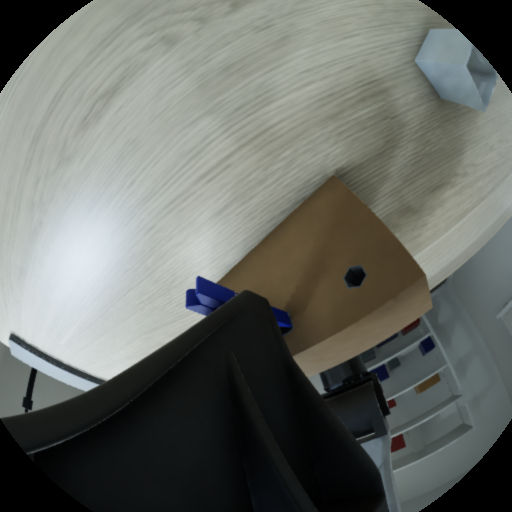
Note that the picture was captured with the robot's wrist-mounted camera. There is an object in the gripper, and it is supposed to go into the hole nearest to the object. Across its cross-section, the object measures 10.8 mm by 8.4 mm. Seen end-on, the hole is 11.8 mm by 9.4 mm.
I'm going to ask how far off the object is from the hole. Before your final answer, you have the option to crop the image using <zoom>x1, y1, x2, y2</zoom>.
<zoom>200, 280, 310, 390</zoom>
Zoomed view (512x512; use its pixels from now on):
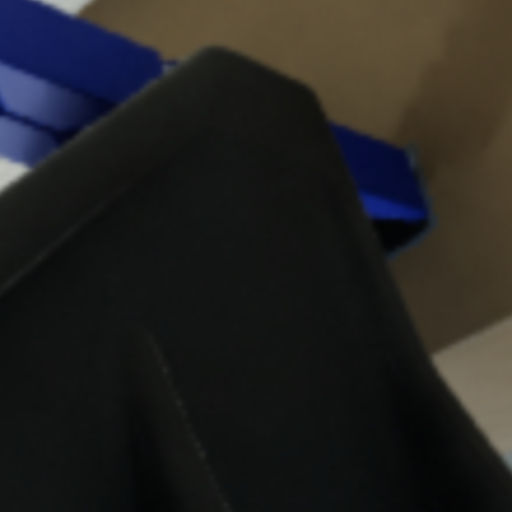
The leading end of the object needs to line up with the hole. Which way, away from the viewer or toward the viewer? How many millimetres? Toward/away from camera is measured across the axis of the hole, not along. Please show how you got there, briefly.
Leading end at (379, 211), hole at (375, 214)
Gap along the axis ≈ 1.9 mm
Pushed straight in, it lands at (392, 215)
Its miss has a component of 15.9 px toward the viewer
Scale that way ≈ 7.38 px/mm
Offset = 15.9 / 7.38 = 2.2 mm
Answer: 2.2 mm away
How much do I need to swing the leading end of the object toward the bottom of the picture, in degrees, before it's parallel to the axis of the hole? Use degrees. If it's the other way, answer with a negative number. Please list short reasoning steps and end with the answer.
Leading end at (379, 211)
30 mm back along its center line: (125, 121)
If it were straight, that would be at (124, 126)
The difference has a component of 5.3 px toward the top of the picture
At about 12.73 px/mm, that's 5.3 / 12.73 = 0.4 mm
Its rear end leans asin(0.4 / 30) = 1° that way, so its leading end points toward the bottom of the picture
Answer: -1
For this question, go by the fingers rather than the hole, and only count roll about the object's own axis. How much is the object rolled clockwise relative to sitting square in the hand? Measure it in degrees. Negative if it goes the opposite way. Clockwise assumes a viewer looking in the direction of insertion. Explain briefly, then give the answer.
Across its leading end, its midline runs from (340, 240) to (419, 180)
Square in the fingers, that would run from (339, 236) to (421, 184)
So it's rolled about 6° anticlockwise
Answer: -6
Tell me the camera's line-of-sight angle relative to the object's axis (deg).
43
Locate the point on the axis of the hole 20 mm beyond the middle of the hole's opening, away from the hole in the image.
(222, 165)
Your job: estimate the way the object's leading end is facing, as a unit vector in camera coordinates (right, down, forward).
[0.73, 0.43, 0.53]
